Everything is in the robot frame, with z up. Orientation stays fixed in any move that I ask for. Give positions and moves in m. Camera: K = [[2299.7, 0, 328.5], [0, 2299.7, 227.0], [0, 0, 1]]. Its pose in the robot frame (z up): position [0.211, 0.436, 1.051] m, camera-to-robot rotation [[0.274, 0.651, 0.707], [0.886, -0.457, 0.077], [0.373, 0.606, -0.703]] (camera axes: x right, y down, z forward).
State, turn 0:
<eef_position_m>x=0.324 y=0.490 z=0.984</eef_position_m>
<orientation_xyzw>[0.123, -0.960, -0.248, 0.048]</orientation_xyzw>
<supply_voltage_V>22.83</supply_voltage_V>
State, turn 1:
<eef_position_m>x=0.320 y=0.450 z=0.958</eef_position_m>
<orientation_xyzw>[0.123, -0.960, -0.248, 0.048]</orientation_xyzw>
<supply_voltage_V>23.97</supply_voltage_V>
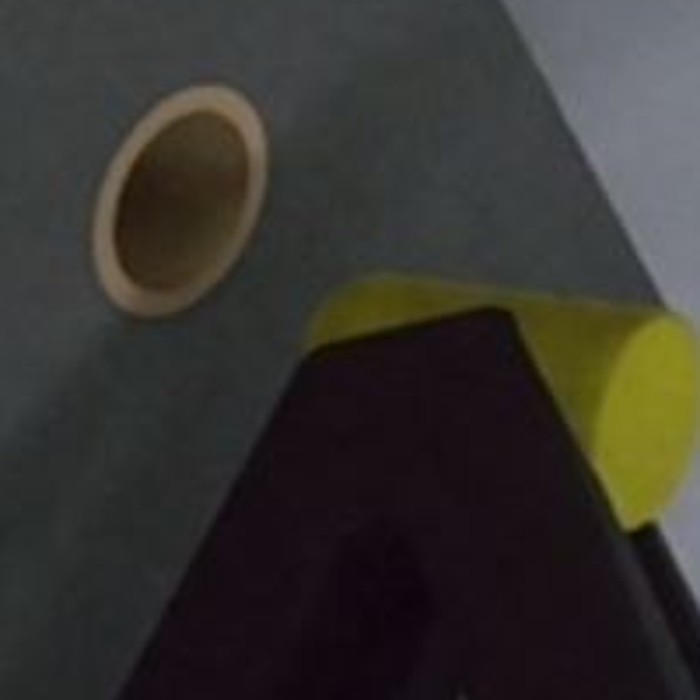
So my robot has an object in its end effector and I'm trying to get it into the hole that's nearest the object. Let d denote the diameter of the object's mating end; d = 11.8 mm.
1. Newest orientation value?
[0.123, -0.960, -0.248, 0.048]
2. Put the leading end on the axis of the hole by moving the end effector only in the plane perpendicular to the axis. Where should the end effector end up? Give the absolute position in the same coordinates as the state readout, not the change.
x=0.318 y=0.453 z=0.956
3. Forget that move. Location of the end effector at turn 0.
x=0.324 y=0.490 z=0.984
